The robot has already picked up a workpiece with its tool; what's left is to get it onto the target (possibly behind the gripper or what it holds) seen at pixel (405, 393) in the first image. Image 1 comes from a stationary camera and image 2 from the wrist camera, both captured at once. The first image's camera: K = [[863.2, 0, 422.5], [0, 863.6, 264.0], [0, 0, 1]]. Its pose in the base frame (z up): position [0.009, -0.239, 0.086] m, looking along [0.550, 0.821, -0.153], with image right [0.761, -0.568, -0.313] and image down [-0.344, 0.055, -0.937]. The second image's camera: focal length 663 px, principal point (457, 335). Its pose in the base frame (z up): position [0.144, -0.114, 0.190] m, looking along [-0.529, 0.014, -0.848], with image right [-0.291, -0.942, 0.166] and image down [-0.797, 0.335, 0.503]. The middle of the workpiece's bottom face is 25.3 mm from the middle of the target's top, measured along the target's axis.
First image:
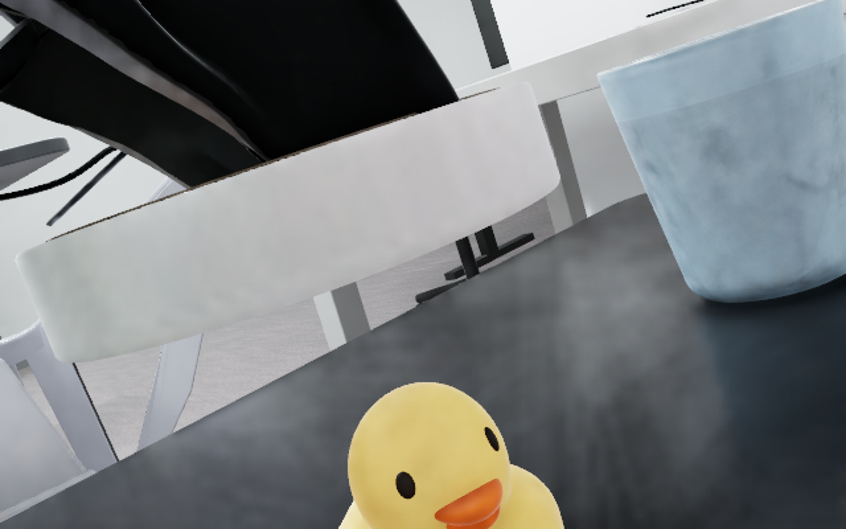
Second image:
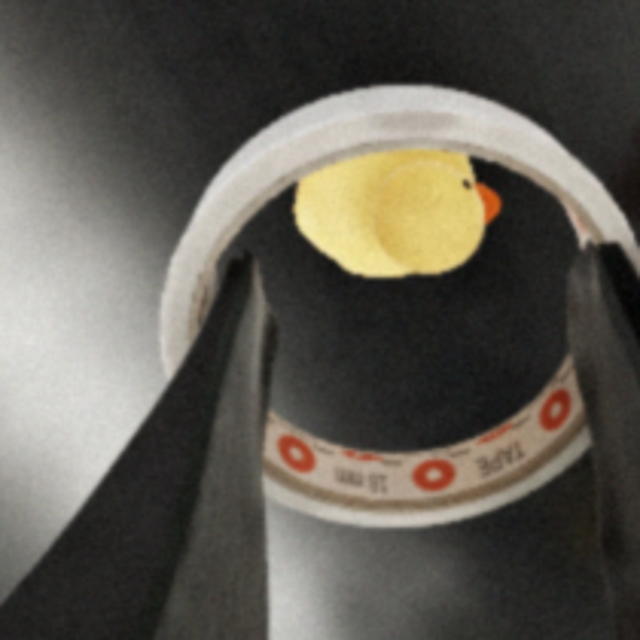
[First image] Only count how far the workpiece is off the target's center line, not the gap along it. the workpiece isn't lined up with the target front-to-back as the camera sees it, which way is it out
back, away from the camera
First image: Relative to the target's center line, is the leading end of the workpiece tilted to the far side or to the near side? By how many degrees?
0°
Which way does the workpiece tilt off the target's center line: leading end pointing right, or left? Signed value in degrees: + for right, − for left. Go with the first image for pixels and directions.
1
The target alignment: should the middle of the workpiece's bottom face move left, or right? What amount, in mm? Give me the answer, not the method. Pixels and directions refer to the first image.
Right, 7 mm
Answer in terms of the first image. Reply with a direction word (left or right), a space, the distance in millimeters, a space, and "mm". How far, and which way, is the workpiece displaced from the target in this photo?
left 7 mm
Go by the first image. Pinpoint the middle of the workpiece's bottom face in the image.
(317, 263)
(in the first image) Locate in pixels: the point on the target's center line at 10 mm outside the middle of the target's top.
(386, 339)
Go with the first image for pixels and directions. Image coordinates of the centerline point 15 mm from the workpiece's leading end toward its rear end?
(287, 182)
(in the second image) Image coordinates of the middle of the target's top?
(435, 237)
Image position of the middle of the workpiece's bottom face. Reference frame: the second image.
(408, 310)
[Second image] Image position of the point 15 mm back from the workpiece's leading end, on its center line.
(416, 348)
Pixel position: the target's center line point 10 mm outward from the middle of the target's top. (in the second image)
(441, 254)
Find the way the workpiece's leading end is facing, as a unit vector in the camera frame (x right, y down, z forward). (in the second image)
[-0.16, -0.51, 0.84]
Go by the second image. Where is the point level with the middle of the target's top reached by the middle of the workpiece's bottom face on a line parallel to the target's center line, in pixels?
(397, 260)
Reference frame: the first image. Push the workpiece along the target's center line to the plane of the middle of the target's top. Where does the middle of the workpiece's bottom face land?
(363, 395)
